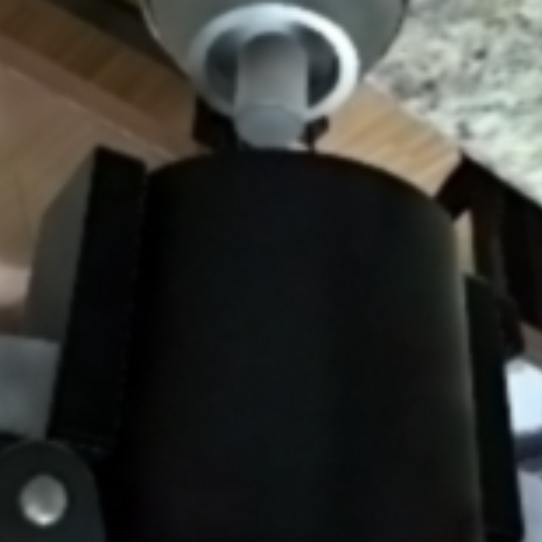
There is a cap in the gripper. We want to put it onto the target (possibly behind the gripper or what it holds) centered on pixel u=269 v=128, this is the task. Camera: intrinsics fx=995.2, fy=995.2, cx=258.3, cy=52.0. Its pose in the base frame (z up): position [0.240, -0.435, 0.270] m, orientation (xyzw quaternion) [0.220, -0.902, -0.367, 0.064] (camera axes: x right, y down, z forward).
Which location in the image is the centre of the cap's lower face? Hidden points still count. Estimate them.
(279, 250)
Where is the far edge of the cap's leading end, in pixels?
(275, 330)
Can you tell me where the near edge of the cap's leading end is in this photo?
(285, 145)
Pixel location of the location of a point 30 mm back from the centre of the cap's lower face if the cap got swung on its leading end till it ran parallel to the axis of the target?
(271, 454)
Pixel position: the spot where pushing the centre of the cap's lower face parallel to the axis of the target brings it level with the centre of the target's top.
(284, 118)
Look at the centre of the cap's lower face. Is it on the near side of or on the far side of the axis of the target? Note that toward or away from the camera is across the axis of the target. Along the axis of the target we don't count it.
Near side
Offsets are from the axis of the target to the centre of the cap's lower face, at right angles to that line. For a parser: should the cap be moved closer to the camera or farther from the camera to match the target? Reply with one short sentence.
It should be moved farther from the camera.
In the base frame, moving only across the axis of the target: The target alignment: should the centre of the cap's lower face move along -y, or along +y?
+y
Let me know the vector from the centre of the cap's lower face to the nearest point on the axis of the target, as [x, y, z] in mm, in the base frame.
[1.0, 3.4, 0.0]
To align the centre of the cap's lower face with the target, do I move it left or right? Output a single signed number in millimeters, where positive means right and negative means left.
-2.4
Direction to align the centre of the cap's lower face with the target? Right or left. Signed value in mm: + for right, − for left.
-2.4
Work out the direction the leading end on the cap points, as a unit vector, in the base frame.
[0.03, -0.08, -1.00]
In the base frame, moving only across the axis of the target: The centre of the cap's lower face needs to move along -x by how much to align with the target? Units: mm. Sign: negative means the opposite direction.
-1.0
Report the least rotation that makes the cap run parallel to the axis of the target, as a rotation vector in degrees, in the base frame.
[5, 1, 0]
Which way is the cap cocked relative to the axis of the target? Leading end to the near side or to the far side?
Near side
